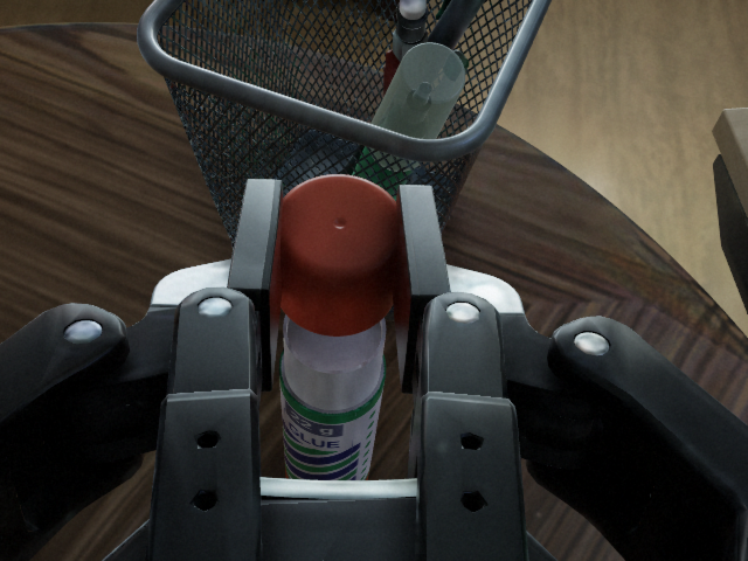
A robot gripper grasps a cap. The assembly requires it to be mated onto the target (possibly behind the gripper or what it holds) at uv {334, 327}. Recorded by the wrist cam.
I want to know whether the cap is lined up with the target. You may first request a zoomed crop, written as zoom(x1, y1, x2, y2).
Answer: zoom(190, 170, 410, 390)
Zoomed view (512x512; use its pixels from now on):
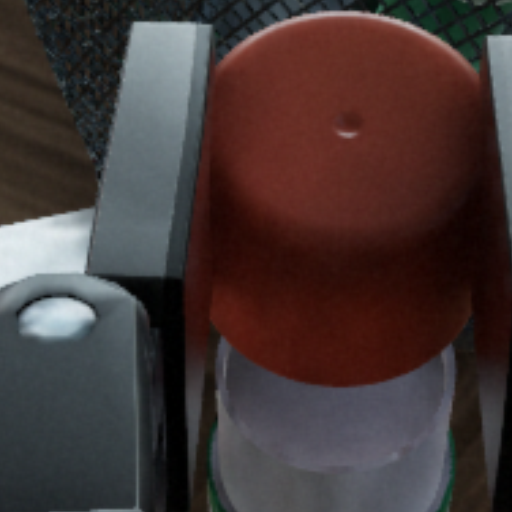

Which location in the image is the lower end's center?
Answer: [338, 263]

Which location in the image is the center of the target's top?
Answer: [336, 366]

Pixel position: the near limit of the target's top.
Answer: [330, 474]

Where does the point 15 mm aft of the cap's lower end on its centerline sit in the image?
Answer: [345, 169]

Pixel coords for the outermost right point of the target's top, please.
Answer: [457, 372]

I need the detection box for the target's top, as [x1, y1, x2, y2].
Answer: [214, 264, 456, 474]

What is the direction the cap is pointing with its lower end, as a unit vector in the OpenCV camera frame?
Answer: [-0.07, 0.54, 0.84]

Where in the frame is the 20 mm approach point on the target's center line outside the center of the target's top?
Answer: [342, 254]

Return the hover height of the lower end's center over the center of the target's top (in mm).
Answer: 14.4

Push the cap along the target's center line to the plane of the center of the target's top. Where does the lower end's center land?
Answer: [334, 342]

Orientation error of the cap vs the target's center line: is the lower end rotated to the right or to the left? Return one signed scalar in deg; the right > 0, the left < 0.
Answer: -1

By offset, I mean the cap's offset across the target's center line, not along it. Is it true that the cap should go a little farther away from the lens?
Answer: No
